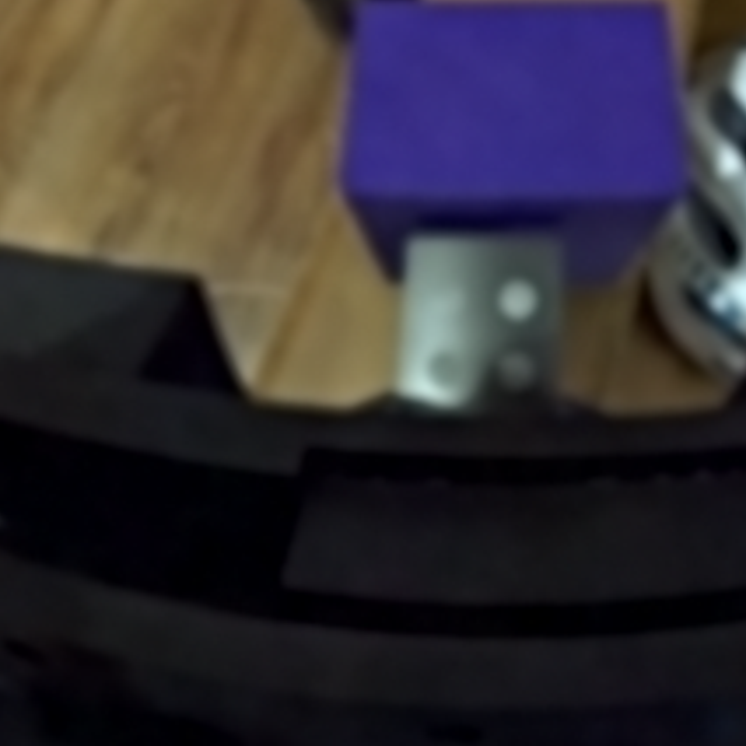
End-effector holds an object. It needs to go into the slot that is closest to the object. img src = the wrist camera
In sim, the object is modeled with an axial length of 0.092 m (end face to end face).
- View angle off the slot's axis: 74°
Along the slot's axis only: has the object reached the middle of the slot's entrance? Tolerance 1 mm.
No
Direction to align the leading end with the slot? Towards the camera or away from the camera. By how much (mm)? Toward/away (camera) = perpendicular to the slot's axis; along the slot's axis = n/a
Can't tell exactly from this view: somewhere between 4.0 mm towards and 8.0 mm away. A closer look or another angle would help.
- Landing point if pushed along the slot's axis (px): (485, 214)
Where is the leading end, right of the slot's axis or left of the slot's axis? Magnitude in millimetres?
0.8 mm left
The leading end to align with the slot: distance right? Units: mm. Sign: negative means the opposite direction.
0.8
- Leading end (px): (484, 240)
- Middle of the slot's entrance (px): (489, 219)
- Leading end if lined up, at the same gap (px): (488, 244)
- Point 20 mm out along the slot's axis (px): (486, 307)
